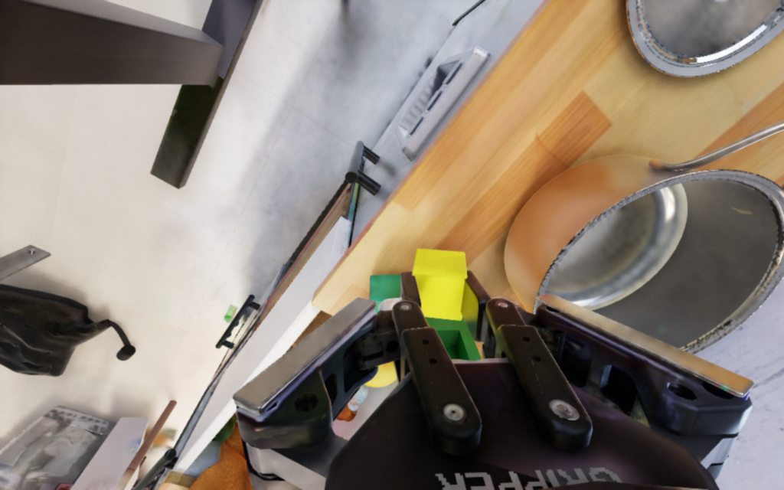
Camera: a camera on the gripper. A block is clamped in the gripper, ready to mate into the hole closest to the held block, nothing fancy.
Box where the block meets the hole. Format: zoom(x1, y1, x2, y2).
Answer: zoom(350, 230, 520, 400)
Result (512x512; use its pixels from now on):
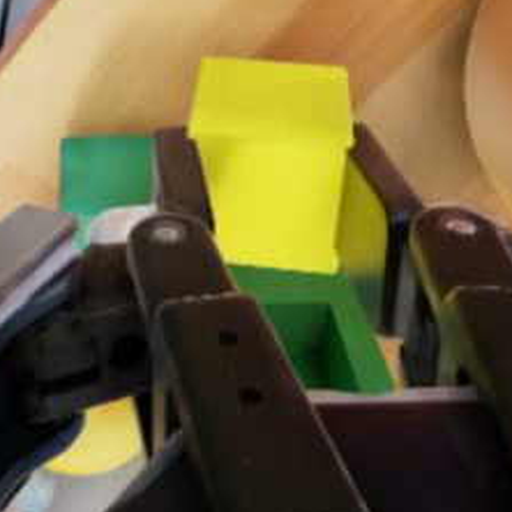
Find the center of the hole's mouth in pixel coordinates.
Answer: [280, 351]
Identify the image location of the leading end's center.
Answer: [261, 219]
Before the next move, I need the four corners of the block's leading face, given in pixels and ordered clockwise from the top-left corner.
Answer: [196, 170], [332, 183], [337, 277], [181, 260]
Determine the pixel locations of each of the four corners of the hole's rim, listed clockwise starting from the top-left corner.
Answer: [205, 305], [329, 302], [364, 404], [223, 408]
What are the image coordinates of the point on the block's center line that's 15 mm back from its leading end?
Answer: [266, 159]
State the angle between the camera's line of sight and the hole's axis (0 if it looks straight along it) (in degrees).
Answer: 44
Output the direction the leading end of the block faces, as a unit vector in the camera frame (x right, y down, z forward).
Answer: [0.00, 0.88, 0.47]
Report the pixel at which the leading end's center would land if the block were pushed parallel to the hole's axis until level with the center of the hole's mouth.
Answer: [244, 367]
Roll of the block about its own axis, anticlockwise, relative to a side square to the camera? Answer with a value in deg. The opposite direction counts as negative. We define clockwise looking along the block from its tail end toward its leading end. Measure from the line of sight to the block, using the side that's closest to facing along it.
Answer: 1
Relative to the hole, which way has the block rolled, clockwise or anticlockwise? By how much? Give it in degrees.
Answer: 12° clockwise
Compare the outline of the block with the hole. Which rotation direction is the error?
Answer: Clockwise
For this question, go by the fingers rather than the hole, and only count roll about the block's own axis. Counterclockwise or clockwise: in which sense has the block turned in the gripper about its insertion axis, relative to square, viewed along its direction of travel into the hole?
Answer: Clockwise
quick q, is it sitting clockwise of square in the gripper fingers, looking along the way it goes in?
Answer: yes
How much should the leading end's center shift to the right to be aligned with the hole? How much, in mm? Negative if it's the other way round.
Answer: 7.5
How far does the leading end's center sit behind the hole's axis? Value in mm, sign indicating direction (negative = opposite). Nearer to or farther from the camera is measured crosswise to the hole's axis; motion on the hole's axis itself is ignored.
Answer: -6.6
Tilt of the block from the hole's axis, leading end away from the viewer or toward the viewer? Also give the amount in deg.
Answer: 0°
